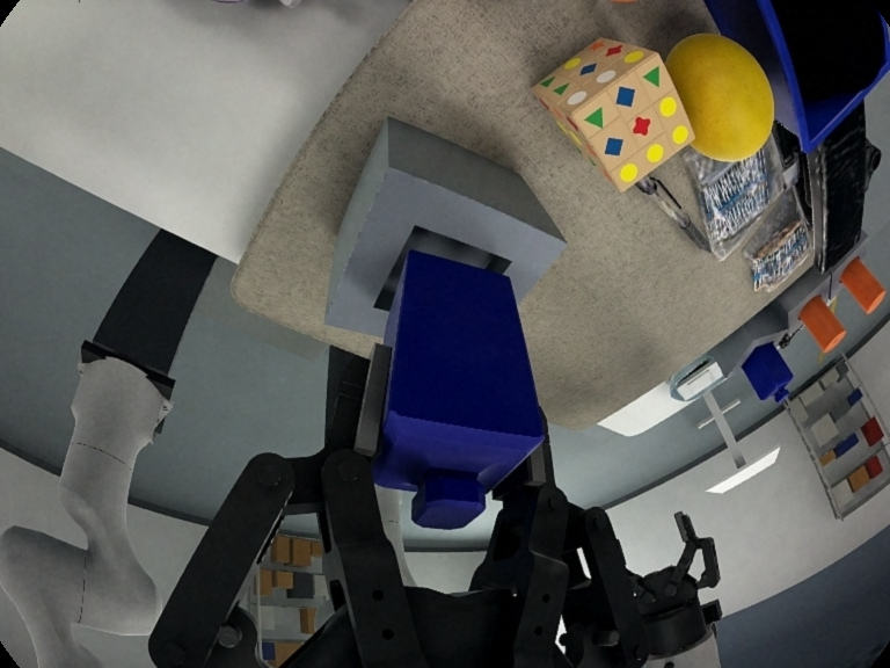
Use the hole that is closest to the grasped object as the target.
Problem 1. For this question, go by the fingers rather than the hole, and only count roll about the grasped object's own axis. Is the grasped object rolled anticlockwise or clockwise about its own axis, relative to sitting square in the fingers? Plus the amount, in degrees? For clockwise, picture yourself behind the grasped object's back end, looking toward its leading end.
anticlockwise, 6°
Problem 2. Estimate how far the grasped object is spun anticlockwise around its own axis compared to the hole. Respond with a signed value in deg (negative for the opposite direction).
+9
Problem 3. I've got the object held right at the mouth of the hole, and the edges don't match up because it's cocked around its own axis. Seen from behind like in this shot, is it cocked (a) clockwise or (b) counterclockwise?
b
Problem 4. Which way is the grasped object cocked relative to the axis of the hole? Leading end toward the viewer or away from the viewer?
away
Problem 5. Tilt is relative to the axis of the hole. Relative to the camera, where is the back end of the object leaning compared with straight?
Toward the camera
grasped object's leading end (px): [444, 302]
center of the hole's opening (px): [440, 284]
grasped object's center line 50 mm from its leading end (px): [445, 392]
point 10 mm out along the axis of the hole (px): [443, 298]
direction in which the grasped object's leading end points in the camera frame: [-0.01, -0.69, 0.73]
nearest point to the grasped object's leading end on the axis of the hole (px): [444, 301]
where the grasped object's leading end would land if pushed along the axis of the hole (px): [441, 284]
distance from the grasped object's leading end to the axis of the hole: 0.4 mm
